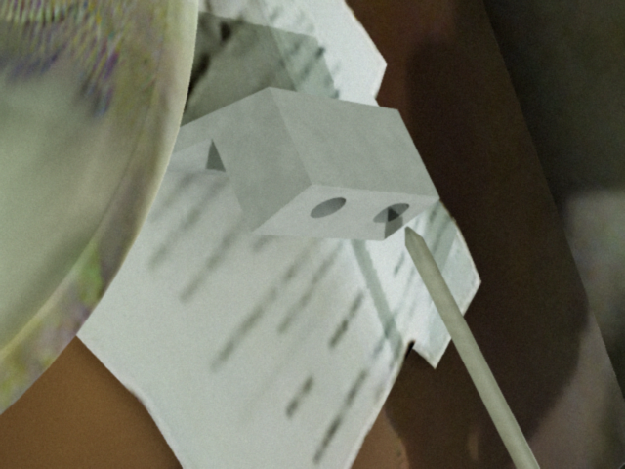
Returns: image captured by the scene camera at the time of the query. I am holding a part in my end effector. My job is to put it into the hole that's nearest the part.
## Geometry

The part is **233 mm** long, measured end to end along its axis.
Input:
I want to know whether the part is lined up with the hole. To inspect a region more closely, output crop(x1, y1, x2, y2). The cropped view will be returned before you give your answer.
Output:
crop(340, 140, 500, 300)
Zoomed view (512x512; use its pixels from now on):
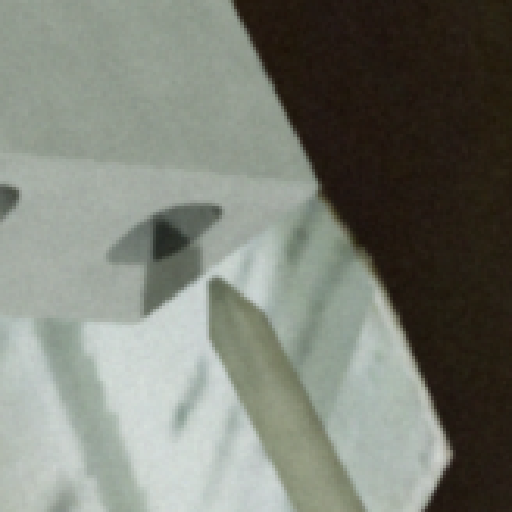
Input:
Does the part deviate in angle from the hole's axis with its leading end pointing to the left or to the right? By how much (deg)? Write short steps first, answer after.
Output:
Leading end at (213, 278)
10 mm back along its center line: (260, 371)
If it were straight, that would be at (257, 372)
The difference has a component of 3.2 px to the right
At about 11.11 px/mm, that's 3.2 / 11.11 = 0.3 mm
Its back end leans asin(0.3 / 10) = 2° that way, so its leading end points to the left
=> 2 degrees left
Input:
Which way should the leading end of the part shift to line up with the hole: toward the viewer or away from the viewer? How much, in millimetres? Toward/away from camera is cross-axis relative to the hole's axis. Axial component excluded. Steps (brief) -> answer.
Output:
Leading end at (213, 278), hole at (164, 234)
Gap along the axis ≈ 7.2 mm
Pushed straight in, it lands at (182, 211)
Its miss has a component of 13.7 px toward the viewer
Scale that way ≈ 3.8 px/mm
Offset = 13.7 / 3.8 = 3.6 mm
=> 3.6 mm away
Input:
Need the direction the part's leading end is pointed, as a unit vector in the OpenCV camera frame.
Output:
[-0.40, -0.84, 0.37]
